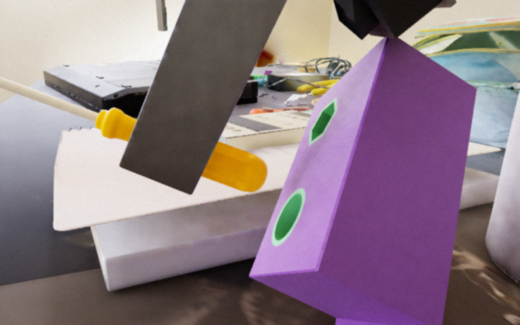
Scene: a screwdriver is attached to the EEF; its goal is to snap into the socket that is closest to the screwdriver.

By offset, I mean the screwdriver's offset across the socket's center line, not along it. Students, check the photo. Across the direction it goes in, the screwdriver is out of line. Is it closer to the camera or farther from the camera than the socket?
Farther
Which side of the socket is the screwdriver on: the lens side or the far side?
the far side
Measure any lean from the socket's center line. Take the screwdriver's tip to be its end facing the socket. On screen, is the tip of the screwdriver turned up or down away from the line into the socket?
up
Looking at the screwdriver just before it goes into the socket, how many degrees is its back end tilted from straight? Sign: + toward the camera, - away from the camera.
+2.1°
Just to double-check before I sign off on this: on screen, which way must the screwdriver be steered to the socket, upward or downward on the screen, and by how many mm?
Downward, 7.9 mm
